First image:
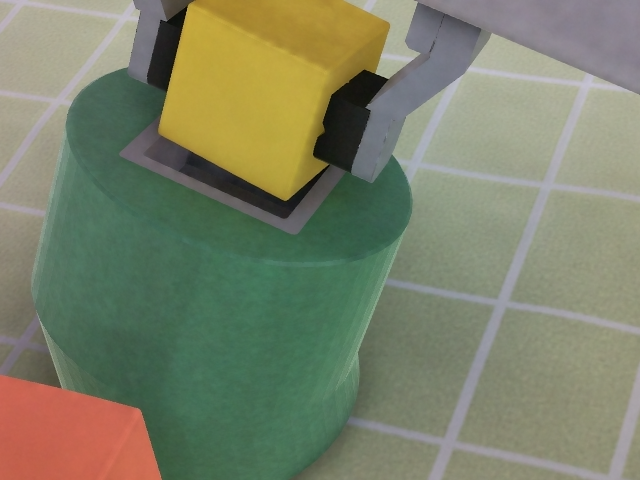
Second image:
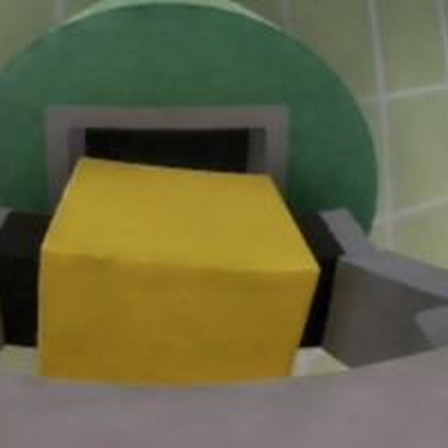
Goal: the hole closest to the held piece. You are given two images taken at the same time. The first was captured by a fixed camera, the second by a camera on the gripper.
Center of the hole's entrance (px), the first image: (244, 153)
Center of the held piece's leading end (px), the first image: (256, 140)
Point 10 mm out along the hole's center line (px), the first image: (255, 116)
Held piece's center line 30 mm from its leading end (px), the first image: (292, 26)
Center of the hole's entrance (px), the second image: (166, 218)
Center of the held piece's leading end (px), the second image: (163, 249)
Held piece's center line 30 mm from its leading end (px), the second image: (161, 352)
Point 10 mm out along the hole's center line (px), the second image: (166, 245)
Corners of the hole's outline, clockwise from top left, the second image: (66, 126), (268, 126), (256, 291), (74, 290)
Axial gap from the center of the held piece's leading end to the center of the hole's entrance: 0.7 mm
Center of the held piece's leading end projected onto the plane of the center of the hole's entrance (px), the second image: (163, 247)
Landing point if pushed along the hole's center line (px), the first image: (256, 143)
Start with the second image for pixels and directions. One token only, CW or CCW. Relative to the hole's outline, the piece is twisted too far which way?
CW
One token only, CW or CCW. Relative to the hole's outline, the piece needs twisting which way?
CCW
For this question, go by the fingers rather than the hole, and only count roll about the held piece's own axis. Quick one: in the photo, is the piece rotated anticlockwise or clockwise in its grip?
It's rotated clockwise in its grip.
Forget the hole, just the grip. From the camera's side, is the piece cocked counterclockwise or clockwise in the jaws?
clockwise
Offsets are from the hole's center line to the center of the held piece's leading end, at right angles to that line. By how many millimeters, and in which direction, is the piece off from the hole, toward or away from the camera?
6.4 mm away from the camera
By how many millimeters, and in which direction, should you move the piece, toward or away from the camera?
6.4 mm toward the camera
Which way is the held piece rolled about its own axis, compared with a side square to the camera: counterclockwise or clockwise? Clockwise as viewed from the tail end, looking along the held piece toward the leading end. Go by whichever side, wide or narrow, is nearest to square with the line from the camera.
Clockwise
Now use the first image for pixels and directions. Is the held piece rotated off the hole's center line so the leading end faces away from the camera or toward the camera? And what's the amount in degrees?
0°
